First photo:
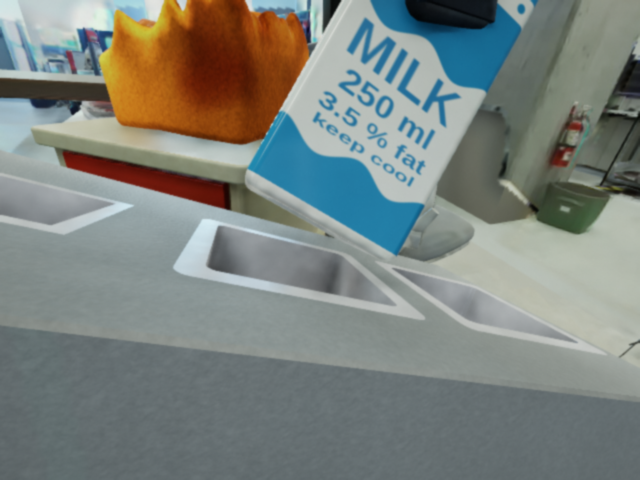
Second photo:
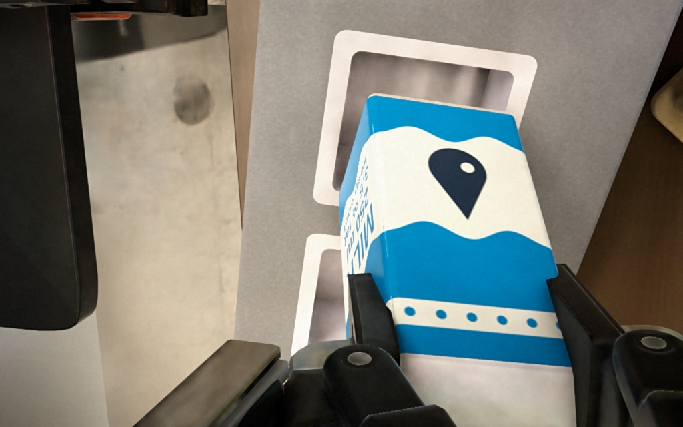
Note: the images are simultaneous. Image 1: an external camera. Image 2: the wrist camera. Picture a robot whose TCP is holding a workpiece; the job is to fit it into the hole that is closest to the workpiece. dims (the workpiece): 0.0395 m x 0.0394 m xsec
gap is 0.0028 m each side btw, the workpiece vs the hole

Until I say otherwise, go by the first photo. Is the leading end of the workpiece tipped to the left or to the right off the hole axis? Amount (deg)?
left, 12.4°

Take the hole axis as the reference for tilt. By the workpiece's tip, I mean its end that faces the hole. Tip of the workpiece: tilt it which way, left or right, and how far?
12.4° to the right

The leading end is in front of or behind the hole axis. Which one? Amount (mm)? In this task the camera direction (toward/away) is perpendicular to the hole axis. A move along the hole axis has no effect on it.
in front, 0.4 mm

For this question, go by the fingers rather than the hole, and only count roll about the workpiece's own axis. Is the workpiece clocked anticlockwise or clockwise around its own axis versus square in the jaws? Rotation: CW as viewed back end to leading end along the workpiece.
clockwise

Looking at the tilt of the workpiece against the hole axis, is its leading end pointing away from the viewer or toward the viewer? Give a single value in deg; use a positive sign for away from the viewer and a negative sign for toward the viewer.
-8.6

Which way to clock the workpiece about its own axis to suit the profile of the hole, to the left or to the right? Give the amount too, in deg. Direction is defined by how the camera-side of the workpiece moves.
right, 3.3°
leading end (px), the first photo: (305, 221)
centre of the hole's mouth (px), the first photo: (294, 259)
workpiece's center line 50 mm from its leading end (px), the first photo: (394, 63)
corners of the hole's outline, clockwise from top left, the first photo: (218, 224), (340, 254), (401, 308), (204, 268)
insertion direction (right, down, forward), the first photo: [-0.30, 0.94, 0.16]
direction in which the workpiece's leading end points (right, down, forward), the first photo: [-0.49, 0.87, 0.00]
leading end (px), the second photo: (421, 153)
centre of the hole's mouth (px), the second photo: (419, 134)
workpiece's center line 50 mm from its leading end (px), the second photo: (444, 305)
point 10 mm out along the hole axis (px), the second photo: (421, 151)
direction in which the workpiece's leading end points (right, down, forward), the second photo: [-0.04, -0.75, 0.66]
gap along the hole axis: 11.4 mm
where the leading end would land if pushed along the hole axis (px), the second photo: (418, 134)
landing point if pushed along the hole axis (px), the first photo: (294, 259)

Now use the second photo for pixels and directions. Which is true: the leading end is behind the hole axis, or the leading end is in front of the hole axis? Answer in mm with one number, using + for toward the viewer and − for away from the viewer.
0.4

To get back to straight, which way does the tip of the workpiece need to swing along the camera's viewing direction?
Away from the camera

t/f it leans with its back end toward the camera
false
